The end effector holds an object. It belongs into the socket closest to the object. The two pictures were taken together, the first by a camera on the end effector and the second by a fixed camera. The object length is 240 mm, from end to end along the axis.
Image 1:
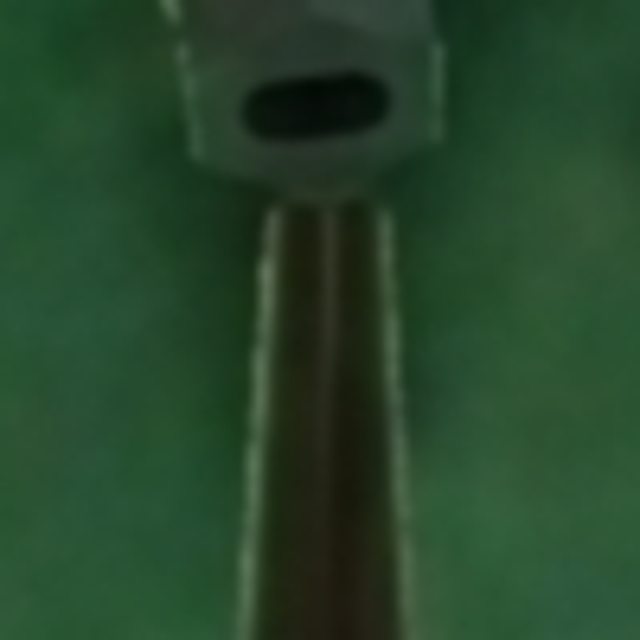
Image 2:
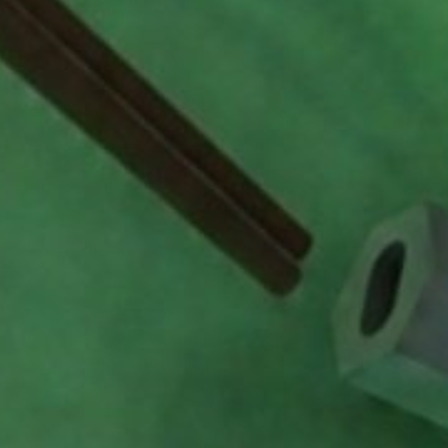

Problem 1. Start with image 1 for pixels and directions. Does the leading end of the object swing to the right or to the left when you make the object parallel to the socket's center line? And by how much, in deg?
left, 4°

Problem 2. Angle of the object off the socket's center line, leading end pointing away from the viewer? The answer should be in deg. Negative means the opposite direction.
19

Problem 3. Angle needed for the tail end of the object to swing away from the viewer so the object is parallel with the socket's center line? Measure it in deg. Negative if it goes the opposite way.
19

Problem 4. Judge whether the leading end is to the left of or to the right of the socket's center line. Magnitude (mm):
0 mm

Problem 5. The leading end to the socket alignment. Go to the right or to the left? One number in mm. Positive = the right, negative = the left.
0

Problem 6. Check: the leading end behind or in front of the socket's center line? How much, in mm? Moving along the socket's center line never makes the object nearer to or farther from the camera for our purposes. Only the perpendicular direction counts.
behind, 4 mm

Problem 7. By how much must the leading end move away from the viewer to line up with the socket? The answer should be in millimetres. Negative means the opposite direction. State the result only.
-4
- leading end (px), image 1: (328, 220)
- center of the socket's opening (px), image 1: (315, 107)
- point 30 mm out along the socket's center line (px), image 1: (370, 426)
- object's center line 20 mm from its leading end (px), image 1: (326, 366)
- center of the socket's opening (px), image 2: (382, 288)
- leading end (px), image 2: (293, 266)
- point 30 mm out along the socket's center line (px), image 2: (115, 164)
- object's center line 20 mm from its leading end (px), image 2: (163, 149)
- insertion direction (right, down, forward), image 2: [0.83, 0.38, 0.41]
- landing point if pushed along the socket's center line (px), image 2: (361, 297)
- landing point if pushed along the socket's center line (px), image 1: (315, 144)

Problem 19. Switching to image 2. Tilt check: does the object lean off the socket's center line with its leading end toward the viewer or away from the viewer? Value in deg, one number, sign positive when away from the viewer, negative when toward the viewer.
14

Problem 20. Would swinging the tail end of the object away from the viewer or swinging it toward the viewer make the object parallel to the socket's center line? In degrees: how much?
away, 14°
